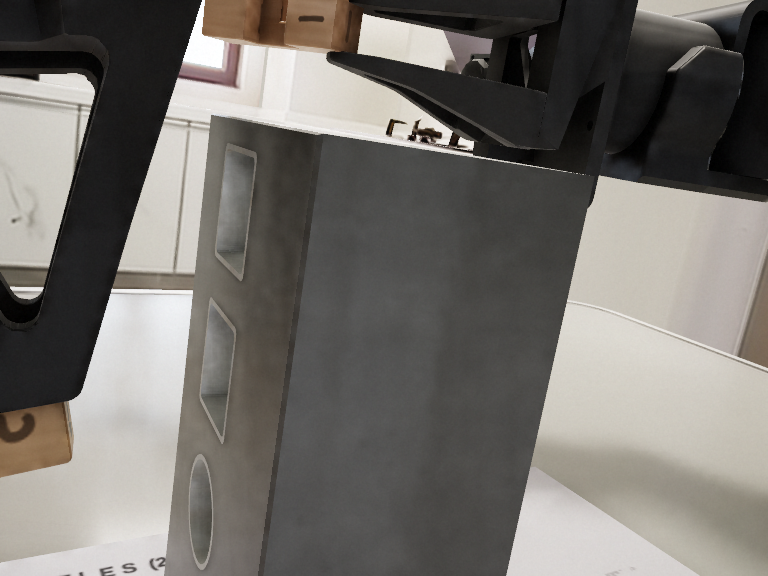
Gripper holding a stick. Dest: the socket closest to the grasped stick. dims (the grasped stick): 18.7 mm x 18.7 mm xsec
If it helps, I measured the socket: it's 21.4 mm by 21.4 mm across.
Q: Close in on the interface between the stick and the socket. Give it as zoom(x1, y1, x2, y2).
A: zoom(0, 196, 380, 576)
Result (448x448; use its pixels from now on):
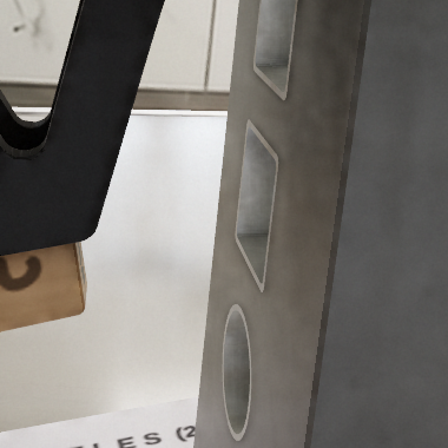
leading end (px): [78, 245]
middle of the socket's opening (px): [254, 201]
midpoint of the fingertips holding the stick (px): [45, 226]
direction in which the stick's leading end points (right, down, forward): [0.91, -0.14, 0.39]
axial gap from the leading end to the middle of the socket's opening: 27 mm
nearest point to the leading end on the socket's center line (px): [82, 202]
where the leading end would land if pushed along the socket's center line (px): [246, 240]
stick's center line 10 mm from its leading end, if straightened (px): [8, 246]

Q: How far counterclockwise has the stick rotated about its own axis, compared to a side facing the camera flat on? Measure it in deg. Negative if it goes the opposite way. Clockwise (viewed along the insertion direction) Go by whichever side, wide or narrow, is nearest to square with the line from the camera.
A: -9

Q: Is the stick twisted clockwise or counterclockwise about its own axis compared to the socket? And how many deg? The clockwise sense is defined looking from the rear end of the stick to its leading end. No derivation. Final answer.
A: 15° counterclockwise

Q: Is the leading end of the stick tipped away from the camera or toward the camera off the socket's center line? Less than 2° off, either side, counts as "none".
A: toward

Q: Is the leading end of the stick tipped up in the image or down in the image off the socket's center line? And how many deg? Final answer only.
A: 10° up

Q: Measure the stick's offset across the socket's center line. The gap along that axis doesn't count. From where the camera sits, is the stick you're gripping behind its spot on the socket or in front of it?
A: Behind

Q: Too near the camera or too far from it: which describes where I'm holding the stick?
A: Too far from it.
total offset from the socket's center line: 9 mm
